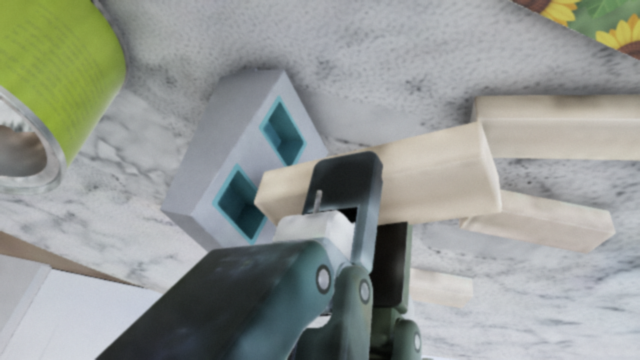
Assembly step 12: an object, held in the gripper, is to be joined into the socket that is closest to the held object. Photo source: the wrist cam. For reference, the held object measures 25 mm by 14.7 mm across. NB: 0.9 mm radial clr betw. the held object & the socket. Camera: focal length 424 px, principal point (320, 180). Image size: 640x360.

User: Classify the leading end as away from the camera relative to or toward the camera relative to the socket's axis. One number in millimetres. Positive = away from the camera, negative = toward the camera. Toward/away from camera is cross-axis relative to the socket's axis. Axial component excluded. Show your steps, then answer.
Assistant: Leading end at (276, 207), socket at (244, 206)
Gap along the axis ≈ 18.4 mm
Pushed straight in, it lands at (239, 201)
Its miss has a component of 6.3 px toward the camera
Scale that way ≈ 1.68 px/mm
Offset = 6.3 / 1.68 = 3.8 mm
So: -3.8
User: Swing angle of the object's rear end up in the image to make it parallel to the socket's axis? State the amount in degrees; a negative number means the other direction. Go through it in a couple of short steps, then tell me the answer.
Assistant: Leading end at (276, 207)
50 mm back along its center line: (406, 183)
If it were straight, that would be at (405, 228)
The difference has a component of 44.9 px up in the image
At about 3.2 px/mm, that's 44.9 / 3.2 = 14.0 mm
Its rear end leans asin(14.0 / 50) = 16° that way, so its leading end points down in the image
So: -16
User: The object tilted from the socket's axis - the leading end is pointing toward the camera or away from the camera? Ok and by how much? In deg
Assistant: 0°
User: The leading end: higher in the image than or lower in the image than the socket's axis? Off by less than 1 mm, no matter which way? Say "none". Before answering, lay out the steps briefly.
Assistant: Leading end at (276, 207), socket at (244, 206)
Gap along the axis ≈ 18.4 mm
Pushed straight in, it lands at (239, 201)
Its miss has a component of 3.9 px up in the image
Scale that way ≈ 2.53 px/mm
Offset = 3.9 / 2.53 = 1.5 mm
So: higher
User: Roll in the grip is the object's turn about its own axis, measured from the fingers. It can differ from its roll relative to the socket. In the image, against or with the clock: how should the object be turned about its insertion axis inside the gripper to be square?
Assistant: against the clock
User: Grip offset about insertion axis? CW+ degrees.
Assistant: +2°
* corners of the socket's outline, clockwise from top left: (238, 169), (269, 208), (251, 240), (216, 204)
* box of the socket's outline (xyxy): [216, 169, 269, 240]
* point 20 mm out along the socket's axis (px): (285, 213)
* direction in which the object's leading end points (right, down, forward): [-0.87, 0.18, 0.47]
